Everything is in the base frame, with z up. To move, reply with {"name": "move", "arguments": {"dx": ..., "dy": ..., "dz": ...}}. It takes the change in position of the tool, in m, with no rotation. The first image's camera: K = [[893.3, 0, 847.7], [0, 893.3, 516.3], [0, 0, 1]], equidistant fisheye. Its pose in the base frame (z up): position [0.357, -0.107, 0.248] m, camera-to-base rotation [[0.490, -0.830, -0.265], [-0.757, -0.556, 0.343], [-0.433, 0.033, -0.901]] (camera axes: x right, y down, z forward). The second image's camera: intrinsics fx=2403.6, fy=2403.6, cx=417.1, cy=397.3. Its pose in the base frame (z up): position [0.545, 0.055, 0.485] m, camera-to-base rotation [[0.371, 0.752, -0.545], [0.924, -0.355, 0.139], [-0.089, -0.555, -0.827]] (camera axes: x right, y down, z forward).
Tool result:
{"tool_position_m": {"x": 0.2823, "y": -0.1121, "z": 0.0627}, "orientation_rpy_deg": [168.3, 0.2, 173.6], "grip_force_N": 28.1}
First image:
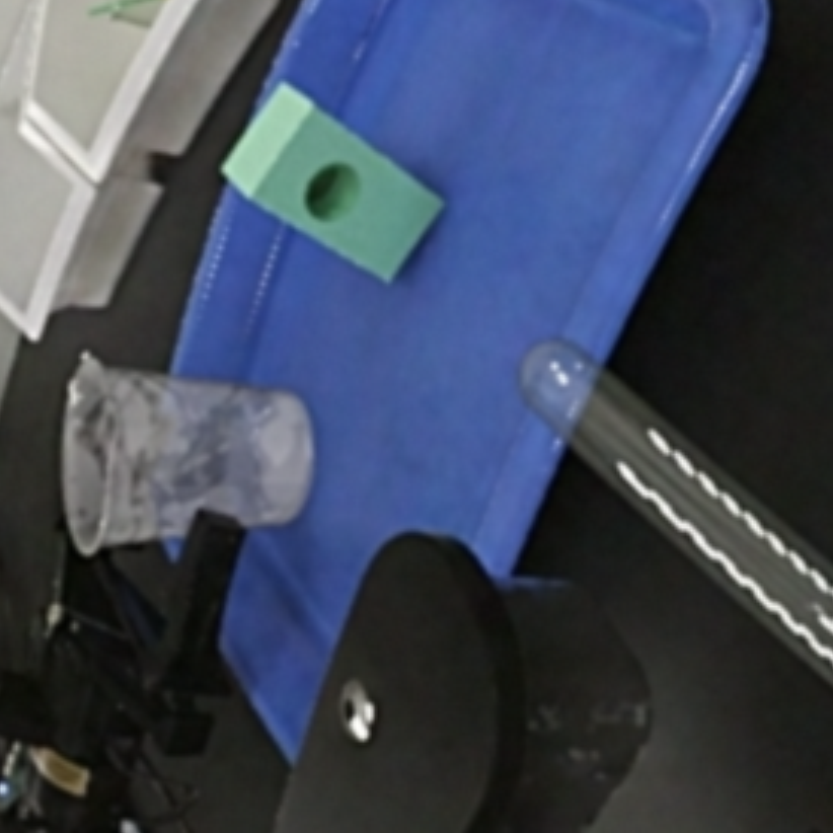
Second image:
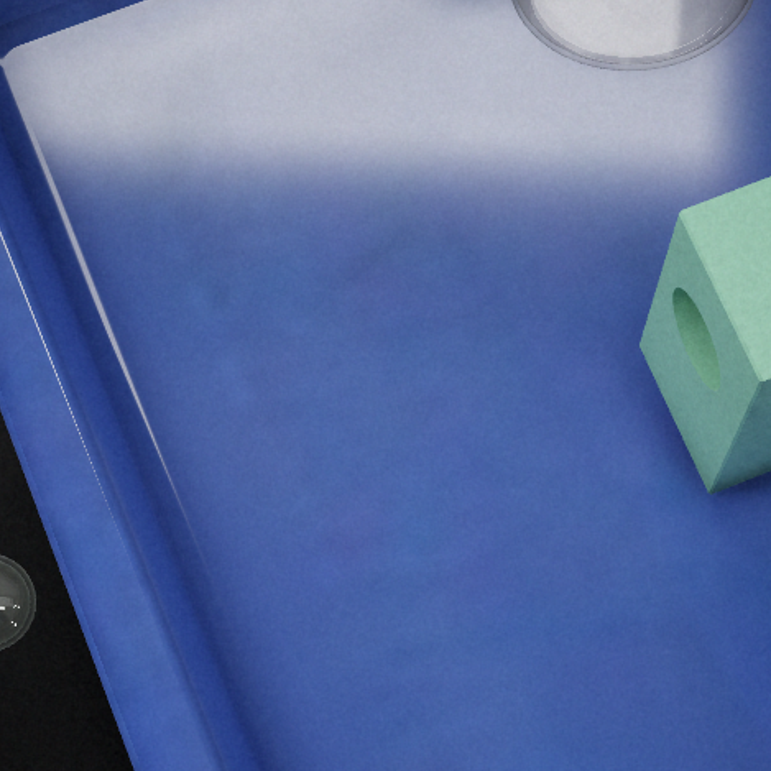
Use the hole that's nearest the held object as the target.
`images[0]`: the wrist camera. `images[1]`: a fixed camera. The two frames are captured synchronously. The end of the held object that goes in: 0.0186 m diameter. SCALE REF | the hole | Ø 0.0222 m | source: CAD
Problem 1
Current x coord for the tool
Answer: 0.2823 m
